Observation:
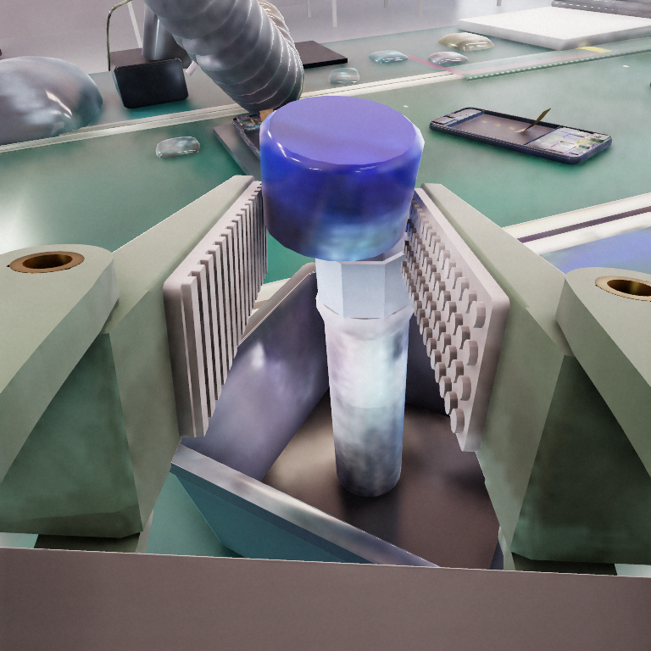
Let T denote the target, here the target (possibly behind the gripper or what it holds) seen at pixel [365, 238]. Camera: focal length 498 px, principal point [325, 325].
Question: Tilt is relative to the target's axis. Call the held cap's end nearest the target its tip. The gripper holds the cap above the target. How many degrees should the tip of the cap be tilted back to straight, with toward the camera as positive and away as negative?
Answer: +8°
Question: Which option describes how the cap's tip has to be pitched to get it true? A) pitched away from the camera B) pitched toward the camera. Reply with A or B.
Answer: B
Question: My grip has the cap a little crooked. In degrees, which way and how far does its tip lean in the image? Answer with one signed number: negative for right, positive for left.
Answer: 7°
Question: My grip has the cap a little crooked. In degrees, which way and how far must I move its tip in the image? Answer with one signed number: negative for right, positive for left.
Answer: -7°
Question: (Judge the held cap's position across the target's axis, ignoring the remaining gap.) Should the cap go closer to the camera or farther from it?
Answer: Farther
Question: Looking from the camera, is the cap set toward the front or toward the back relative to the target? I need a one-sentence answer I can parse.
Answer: It is set toward the front.
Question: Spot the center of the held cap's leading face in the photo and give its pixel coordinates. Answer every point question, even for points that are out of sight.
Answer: [335, 214]
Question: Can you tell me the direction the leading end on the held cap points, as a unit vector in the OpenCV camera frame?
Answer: [-0.06, 0.68, 0.73]
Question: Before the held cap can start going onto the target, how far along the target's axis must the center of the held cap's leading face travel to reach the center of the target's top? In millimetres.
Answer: 14 mm
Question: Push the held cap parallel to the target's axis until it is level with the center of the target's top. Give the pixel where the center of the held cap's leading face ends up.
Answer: [337, 264]
